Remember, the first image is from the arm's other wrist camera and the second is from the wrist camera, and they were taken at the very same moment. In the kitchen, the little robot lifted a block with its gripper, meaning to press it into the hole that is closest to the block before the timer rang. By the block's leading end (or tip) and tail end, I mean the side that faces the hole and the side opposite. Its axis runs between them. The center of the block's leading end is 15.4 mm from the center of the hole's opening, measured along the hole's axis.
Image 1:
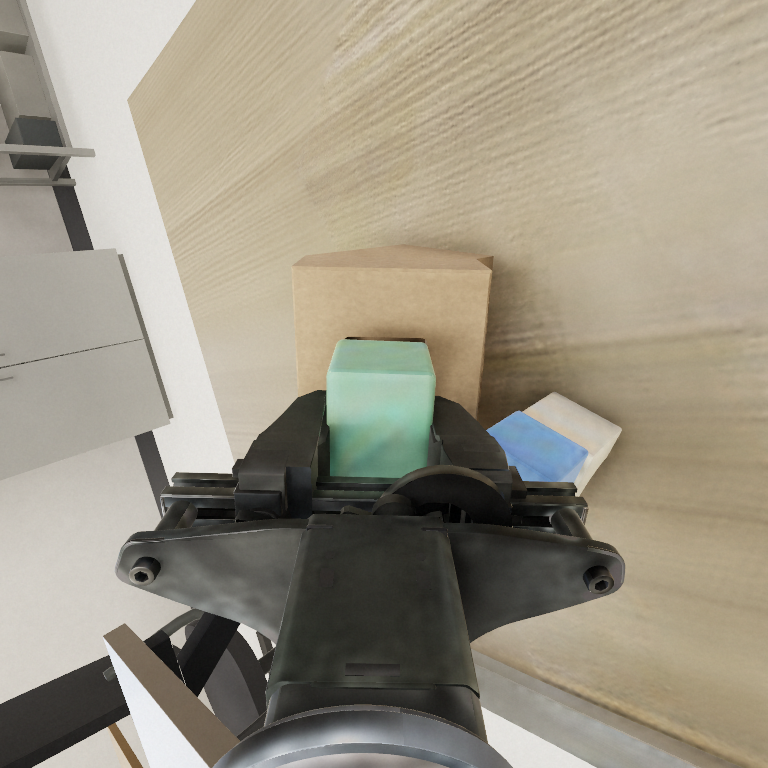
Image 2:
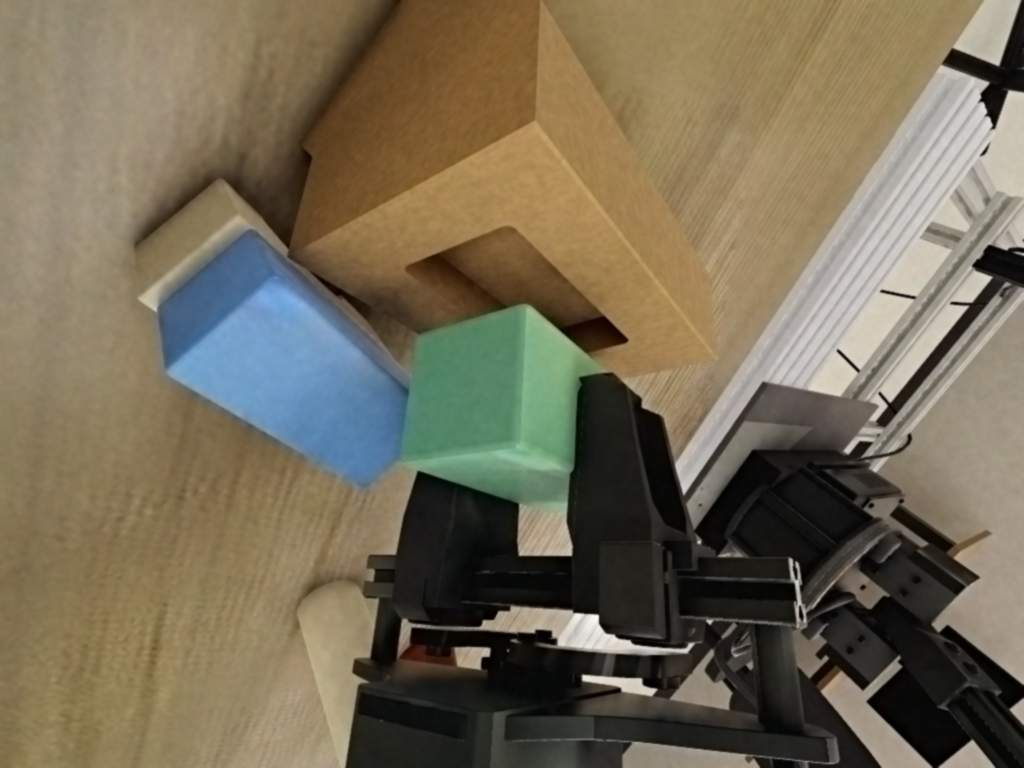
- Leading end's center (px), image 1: [379, 421]
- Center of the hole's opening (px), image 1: [383, 413]
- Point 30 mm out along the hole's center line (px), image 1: [383, 454]
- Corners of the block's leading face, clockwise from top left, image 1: [336, 337], [428, 341], [417, 494], [336, 492]
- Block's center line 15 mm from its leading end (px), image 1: [378, 443]
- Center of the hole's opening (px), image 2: [527, 308]
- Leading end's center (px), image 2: [540, 368]
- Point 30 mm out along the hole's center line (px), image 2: [523, 420]
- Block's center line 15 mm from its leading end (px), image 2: [538, 426]
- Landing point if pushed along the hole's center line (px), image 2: [541, 314]
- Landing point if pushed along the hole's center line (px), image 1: [380, 403]
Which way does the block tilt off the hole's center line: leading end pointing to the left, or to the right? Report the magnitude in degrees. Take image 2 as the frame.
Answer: 0°
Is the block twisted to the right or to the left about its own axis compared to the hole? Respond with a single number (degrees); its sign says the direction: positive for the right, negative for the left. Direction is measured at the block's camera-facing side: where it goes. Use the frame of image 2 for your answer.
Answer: 1
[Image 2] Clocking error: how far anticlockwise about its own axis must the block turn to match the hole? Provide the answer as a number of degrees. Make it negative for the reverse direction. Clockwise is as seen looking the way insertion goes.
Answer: 1
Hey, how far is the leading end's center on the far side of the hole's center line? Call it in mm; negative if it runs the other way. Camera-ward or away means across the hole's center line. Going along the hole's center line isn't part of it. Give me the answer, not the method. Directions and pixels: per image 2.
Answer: 3
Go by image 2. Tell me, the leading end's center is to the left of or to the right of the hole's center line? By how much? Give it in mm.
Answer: 4 mm right
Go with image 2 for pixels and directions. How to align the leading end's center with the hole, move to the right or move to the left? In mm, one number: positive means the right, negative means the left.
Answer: -4
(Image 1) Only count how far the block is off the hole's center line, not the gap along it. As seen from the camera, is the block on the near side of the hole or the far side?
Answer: near
